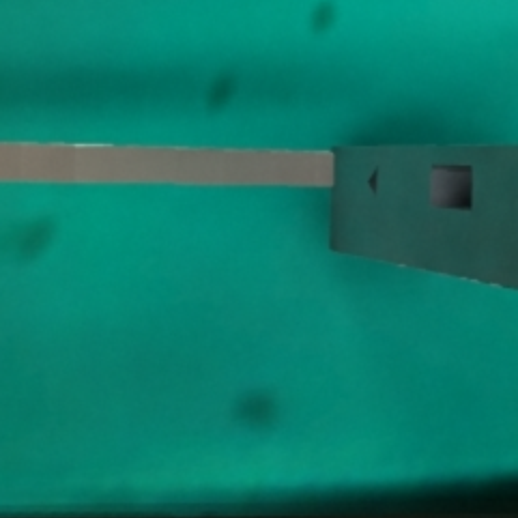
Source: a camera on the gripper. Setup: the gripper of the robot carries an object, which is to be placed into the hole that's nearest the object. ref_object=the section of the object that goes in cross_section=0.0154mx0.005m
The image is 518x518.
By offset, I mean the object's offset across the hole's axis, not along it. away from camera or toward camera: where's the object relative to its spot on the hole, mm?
toward camera, 2.6 mm
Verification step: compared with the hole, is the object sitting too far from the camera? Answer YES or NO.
NO
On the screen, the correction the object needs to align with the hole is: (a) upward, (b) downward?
(b) downward
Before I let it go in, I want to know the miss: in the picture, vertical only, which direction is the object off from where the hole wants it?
Up
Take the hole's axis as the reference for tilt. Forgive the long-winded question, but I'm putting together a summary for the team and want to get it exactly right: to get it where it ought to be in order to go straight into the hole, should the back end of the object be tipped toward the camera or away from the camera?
Away
